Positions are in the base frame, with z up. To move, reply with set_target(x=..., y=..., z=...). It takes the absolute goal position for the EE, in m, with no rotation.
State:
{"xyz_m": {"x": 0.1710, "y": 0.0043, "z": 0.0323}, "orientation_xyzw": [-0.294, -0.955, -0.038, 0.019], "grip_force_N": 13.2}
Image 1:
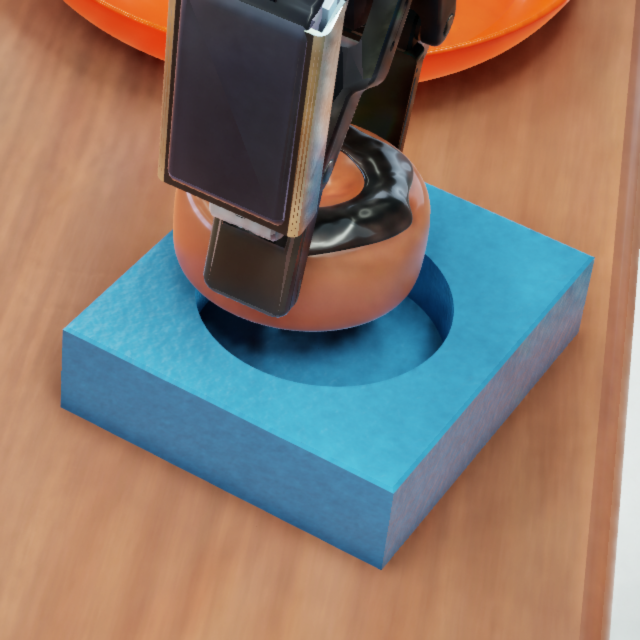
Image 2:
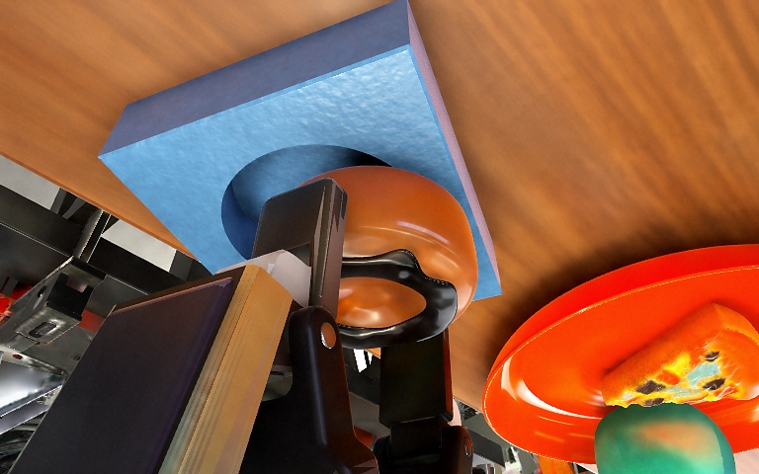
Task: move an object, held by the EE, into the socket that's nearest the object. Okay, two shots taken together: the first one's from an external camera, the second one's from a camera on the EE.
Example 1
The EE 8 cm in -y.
set_target(x=0.1710, y=-0.0757, z=0.0323)
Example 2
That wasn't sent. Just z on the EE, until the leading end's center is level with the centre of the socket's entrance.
set_target(x=0.1710, y=0.0043, z=0.0306)
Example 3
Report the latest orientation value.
[-0.294, -0.955, -0.038, 0.019]
